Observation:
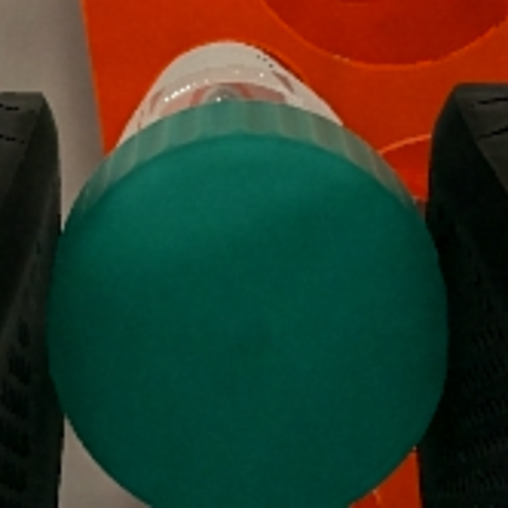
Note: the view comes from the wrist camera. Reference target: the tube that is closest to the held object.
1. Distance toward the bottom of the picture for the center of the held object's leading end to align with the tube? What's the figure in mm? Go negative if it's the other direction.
-4
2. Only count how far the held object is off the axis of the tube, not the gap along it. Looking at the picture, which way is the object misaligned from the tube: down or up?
Down
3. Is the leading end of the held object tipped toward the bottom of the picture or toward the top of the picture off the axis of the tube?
Up
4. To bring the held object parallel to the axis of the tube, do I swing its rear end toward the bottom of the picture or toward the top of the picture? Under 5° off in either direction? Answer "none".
Up
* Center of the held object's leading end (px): (244, 287)
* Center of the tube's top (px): (235, 193)
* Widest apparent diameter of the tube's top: 259 px
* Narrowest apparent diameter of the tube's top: 254 px
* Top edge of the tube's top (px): (235, 63)
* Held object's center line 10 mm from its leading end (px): (248, 334)
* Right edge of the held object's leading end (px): (437, 288)
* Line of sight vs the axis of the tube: 5°
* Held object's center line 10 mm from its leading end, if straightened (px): (248, 312)
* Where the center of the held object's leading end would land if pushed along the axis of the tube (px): (237, 250)
